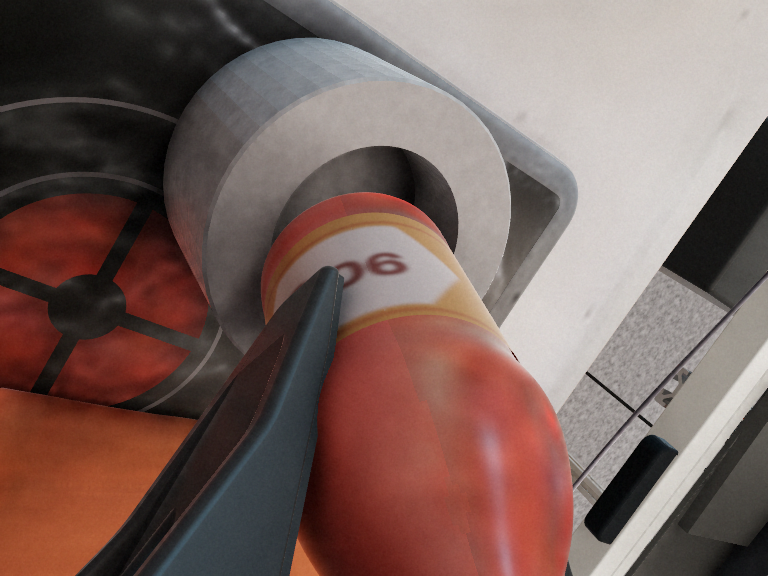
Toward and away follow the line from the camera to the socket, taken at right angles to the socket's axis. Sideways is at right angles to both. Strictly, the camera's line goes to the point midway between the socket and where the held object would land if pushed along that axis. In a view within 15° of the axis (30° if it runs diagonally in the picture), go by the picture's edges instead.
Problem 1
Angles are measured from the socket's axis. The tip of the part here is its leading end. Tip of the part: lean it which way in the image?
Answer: Left
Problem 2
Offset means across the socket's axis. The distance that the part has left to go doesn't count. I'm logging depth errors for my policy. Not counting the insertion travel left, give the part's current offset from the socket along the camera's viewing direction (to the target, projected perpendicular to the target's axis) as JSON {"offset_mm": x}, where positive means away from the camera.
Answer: {"offset_mm": 0.8}
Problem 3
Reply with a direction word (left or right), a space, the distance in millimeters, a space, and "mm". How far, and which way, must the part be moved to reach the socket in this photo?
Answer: right 5.7 mm
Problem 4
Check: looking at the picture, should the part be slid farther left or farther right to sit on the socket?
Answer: Farther right
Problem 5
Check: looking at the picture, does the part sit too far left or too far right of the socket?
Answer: Too far left
